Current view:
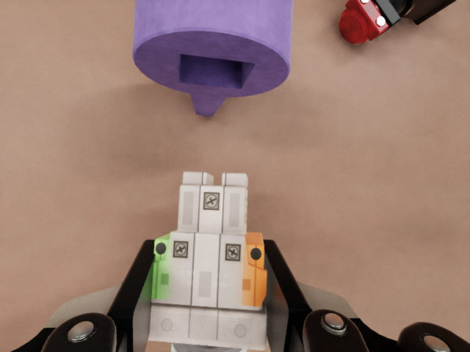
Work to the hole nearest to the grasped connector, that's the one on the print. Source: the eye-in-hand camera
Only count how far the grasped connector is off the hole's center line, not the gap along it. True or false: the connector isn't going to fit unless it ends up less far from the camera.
True
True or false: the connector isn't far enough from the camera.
False
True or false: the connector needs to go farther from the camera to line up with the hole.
False
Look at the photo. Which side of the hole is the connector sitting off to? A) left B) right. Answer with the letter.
B
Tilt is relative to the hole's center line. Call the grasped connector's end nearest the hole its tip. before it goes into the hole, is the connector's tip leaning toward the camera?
no
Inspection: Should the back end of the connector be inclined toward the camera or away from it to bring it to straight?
The back end should be inclined 4° away from the camera.
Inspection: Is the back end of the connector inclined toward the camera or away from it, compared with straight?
The back end is inclined 4° toward the camera.
